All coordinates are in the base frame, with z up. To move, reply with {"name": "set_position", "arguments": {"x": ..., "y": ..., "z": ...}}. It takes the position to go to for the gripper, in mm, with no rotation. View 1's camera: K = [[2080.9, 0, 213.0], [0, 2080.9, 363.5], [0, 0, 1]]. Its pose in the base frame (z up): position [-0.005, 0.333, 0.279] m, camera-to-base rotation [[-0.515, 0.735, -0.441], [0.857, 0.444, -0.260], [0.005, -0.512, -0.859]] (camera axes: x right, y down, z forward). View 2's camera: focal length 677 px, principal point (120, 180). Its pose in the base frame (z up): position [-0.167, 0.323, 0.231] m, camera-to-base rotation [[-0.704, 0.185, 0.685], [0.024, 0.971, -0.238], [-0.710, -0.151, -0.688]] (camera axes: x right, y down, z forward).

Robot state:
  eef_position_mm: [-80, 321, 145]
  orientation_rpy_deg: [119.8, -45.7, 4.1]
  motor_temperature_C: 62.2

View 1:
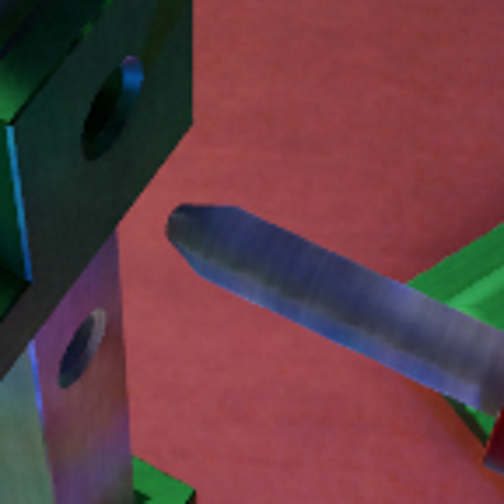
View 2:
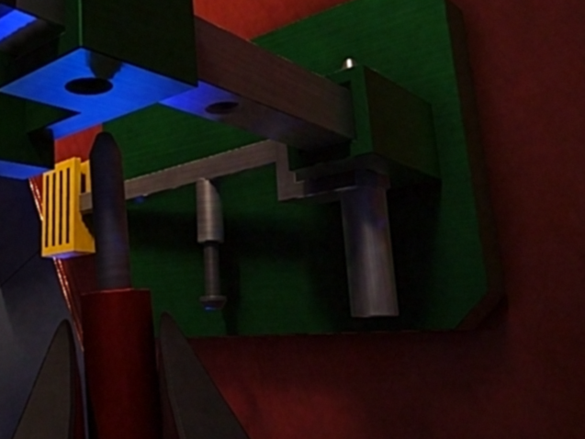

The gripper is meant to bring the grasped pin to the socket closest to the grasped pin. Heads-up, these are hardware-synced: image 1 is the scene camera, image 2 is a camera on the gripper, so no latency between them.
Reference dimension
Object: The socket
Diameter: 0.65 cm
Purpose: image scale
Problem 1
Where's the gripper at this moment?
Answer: [-80, 321, 145]
